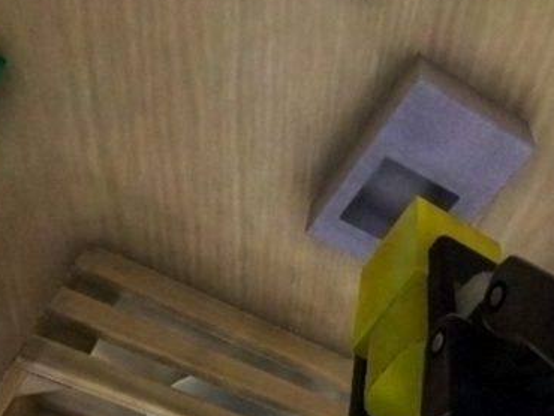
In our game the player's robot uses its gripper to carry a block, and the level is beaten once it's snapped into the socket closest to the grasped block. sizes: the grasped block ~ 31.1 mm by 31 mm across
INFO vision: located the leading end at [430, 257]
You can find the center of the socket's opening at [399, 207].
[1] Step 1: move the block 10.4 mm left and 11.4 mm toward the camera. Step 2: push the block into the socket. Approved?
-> No. That move goes the wrong way. Swing the block's tail end 7° away from the camera, pivoting on its leading end. Move the block 10.4 mm left and 11.4 mm away from the camera. Then push it straight in.

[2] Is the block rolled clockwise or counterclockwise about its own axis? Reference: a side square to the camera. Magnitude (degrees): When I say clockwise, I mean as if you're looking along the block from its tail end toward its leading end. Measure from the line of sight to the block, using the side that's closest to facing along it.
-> 36° clockwise

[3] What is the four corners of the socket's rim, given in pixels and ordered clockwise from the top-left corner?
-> [385, 155], [460, 197], [411, 254], [338, 218]

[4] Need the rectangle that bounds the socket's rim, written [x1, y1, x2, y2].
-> [338, 155, 460, 254]

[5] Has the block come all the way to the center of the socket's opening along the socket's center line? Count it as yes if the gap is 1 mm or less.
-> No

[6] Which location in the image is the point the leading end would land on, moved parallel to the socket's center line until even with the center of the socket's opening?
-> [427, 181]

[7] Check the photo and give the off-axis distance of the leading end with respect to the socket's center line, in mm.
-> 15.5
